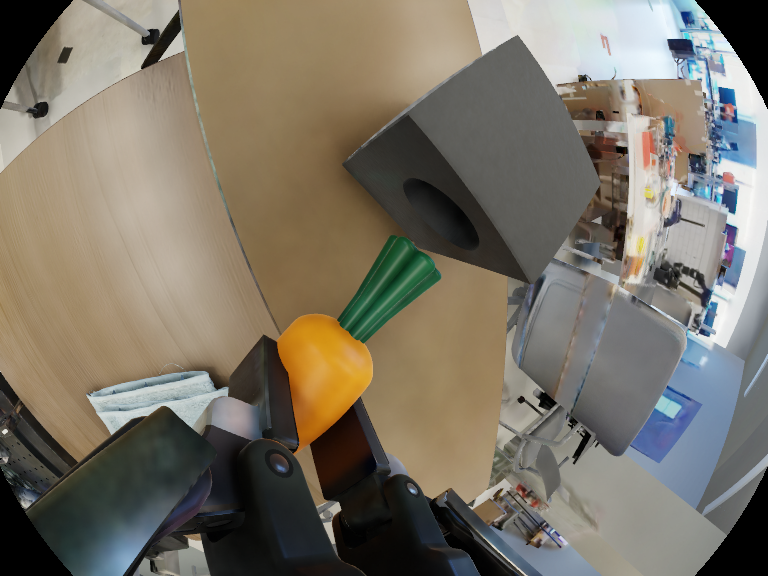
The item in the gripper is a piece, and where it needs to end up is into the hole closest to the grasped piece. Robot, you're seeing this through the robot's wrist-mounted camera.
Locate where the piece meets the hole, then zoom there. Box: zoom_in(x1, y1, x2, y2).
zoom_in(220, 60, 570, 410)
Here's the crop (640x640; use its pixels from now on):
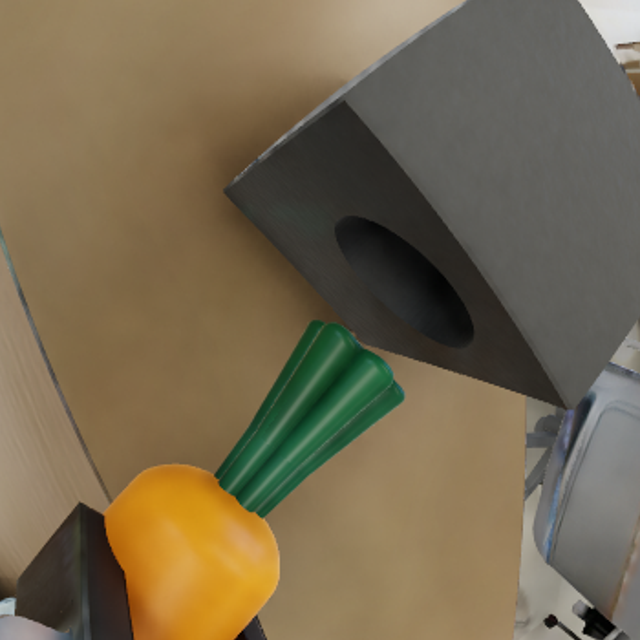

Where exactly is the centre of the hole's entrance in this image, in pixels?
(402, 284)

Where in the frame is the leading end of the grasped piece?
(363, 352)

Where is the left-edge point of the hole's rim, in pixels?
(335, 224)

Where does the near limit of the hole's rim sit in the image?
(425, 257)

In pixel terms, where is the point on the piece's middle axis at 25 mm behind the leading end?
(264, 467)

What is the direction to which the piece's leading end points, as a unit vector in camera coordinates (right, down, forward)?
[0.66, -0.75, 0.04]

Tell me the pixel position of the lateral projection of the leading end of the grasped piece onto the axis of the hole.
(353, 336)

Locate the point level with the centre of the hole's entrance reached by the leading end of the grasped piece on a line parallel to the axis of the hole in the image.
(410, 302)

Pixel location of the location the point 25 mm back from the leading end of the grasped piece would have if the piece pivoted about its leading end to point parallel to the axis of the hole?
(260, 463)

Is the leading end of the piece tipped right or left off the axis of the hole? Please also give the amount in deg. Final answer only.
2 deg left

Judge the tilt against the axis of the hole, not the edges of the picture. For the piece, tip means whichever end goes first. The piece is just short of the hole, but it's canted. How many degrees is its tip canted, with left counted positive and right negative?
+2°

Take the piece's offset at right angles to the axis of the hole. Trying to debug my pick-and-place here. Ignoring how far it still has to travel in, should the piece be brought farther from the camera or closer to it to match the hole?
Closer

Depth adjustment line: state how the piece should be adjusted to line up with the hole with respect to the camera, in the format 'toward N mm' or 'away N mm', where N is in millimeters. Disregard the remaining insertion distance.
toward 3.5 mm

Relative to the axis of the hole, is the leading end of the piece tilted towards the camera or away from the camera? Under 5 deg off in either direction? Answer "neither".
neither

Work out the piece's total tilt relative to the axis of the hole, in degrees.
2
